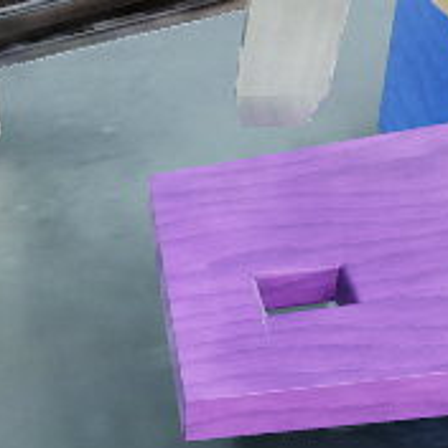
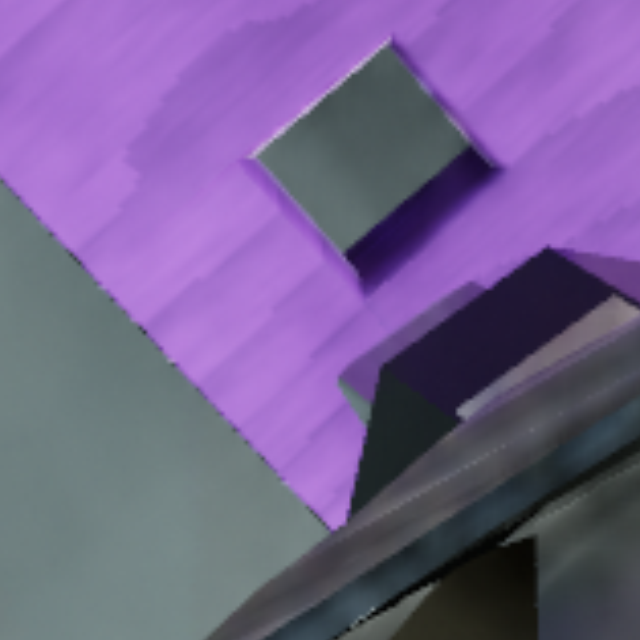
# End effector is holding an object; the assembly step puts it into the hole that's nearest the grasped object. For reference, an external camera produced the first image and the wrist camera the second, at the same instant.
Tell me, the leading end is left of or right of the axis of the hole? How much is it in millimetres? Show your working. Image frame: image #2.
Leading end at [422, 377], hole at [378, 166]
Gap along the axis ≈ 24.0 mm
Pushed straight in, it lands at [321, 245]
Its miss has a component of 62.2 px left
Scale that way ≈ 15.51 px/mm
Offset = 62.2 / 15.51 = 4.0 mm
=> left, 4.0 mm
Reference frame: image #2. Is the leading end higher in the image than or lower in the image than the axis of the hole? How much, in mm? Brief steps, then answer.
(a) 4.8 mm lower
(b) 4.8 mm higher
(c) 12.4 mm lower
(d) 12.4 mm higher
Leading end at [422, 377], hole at [378, 166]
Gap along the axis ≈ 24.0 mm
Pushed straight in, it lands at [321, 245]
Its miss has a component of 70.9 px down in the image
Scale that way ≈ 14.86 px/mm
Offset = 70.9 / 14.86 = 4.8 mm
=> a
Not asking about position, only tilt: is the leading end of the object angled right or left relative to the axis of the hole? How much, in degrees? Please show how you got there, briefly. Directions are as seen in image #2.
Leading end at [422, 377]
10 mm back along its center line: [485, 423]
If it were straight, that would be at [470, 440]
The difference has a component of 16.4 px right
At about 17.29 px/mm, that's 16.4 / 17.29 = 0.9 mm
Its rear end leans asin(0.9 / 10) = 5° that way, so its leading end points left
=> left, 5°
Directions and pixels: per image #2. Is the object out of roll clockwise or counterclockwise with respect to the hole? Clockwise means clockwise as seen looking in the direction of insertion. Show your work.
Across its leading end, its midline runs from [366, 418] to [478, 337]
Matched to the hole, that would run from [372, 425] to [472, 330]
So it's rolled about 8° clockwise
=> clockwise
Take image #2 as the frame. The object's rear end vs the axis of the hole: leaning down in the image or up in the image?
up
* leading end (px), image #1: [273, 117]
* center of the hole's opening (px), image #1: [304, 287]
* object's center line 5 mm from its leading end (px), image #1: [282, 71]
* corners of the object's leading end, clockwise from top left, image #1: [238, 107], [308, 106], [310, 128], [237, 129]
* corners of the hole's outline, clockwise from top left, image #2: [250, 160], [393, 40], [503, 171], [363, 289]
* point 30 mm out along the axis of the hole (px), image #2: [514, 327]
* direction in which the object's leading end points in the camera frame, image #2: [-0.46, -0.28, 0.84]
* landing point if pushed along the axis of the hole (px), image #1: [259, 299]
